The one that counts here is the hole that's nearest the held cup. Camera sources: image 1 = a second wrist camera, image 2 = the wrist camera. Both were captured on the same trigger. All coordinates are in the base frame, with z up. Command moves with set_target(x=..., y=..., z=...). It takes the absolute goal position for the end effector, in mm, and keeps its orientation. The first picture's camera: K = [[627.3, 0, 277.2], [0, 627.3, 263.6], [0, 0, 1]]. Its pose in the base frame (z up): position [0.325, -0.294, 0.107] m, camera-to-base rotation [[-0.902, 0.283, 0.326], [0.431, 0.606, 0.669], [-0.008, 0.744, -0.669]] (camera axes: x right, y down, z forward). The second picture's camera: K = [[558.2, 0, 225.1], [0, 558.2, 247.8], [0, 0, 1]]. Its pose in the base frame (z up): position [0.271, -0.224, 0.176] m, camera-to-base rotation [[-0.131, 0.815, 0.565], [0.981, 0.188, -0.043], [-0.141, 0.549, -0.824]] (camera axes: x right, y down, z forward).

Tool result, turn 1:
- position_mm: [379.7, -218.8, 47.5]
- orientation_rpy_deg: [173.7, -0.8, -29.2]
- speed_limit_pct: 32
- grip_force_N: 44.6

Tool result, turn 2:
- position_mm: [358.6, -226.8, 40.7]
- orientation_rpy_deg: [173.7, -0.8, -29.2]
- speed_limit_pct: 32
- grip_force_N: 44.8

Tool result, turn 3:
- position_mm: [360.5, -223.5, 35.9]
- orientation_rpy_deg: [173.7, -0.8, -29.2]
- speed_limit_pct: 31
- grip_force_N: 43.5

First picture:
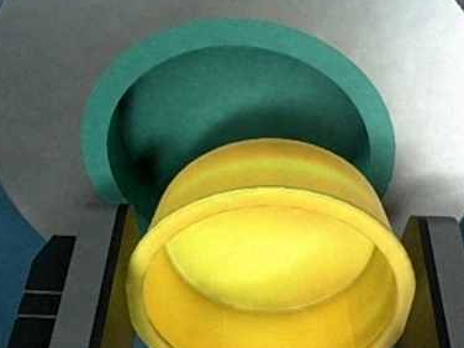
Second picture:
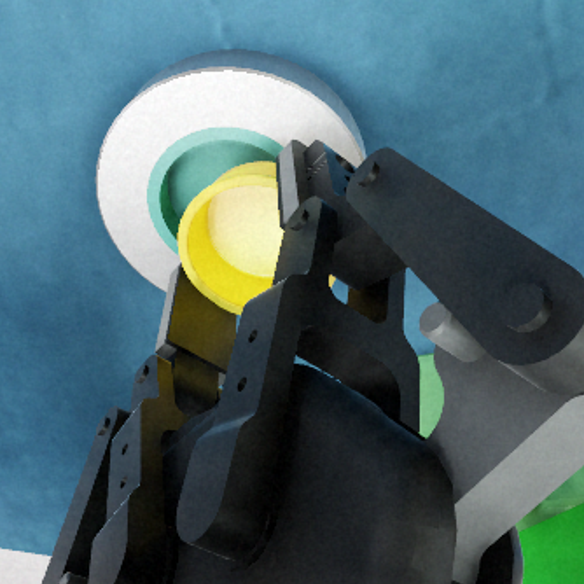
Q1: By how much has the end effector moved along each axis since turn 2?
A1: [1.9, 3.3, -4.8]

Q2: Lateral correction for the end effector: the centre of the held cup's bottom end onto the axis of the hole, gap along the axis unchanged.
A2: set_target(x=360.5, y=-236.0, z=35.9)
